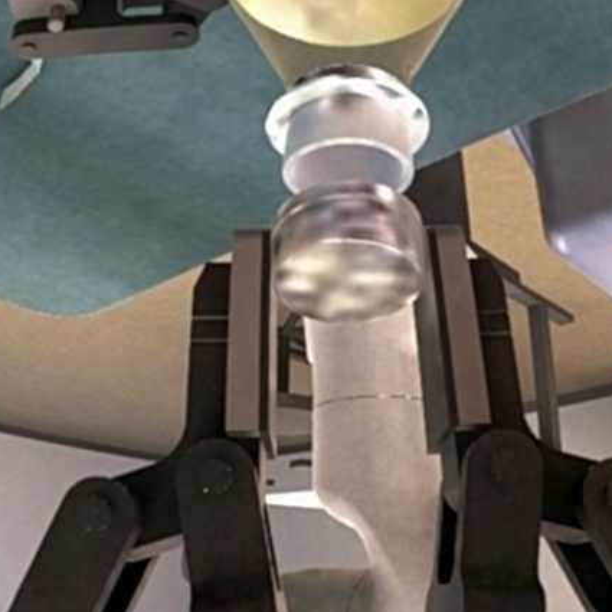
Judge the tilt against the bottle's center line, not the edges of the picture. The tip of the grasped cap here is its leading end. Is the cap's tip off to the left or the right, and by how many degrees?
The left, 2°

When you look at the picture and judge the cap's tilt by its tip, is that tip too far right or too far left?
The tip is too far left.

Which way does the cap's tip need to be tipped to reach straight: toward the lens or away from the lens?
Toward the lens, by 12°.

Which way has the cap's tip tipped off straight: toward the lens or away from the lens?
Away from the lens, by 12°.

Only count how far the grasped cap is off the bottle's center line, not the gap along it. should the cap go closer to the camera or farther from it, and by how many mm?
closer to the camera, 2.5 mm

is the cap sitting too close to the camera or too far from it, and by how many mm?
too far from the camera, 2.5 mm

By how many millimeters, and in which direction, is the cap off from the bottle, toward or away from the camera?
2.5 mm away from the camera
